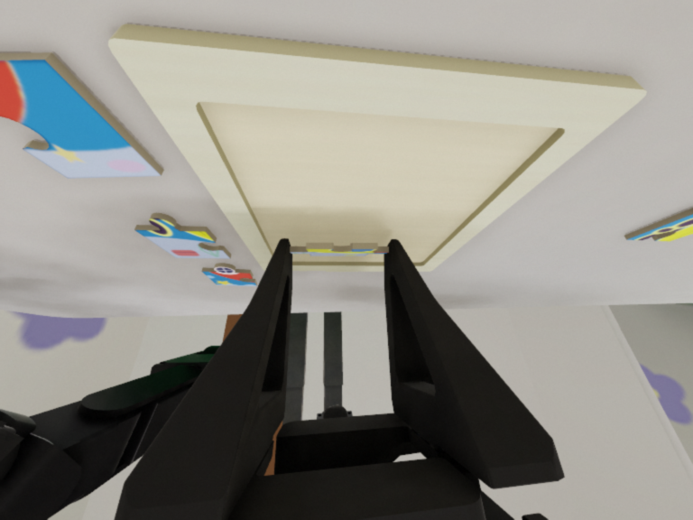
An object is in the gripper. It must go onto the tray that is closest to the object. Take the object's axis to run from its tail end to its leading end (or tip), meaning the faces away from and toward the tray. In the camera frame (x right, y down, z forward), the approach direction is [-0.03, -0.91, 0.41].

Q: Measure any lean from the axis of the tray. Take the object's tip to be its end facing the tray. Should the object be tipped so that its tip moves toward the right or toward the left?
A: Its tip should move toward the left.
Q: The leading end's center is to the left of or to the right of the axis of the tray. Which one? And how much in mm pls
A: 11.3 mm left
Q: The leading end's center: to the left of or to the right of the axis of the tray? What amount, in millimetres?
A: 11.3 mm left
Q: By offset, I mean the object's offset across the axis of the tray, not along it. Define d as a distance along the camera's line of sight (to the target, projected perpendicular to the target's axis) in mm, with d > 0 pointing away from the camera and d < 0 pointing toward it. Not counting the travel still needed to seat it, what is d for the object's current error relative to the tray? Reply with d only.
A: 14.1
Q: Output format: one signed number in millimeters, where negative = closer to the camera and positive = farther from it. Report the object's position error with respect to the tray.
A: 14.1
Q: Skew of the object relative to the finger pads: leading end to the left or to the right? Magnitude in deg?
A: Hard to tell from this view: probably between 13° left and 29° right. I'd look again from closer, or from another side.
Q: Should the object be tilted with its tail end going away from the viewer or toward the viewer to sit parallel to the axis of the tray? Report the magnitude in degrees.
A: 20° toward
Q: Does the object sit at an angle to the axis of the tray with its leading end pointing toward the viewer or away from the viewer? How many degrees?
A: 20° toward
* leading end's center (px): x=339, y=247
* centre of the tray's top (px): x=364, y=219
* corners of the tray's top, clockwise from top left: x=193, y=91, x=566, y=121, x=422, y=262, x=276, y=261
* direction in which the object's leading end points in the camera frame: [-0.01, -1.00, 0.08]
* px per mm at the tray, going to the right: 2.4
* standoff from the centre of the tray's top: 5.4 mm
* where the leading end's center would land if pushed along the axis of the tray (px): x=339, y=237
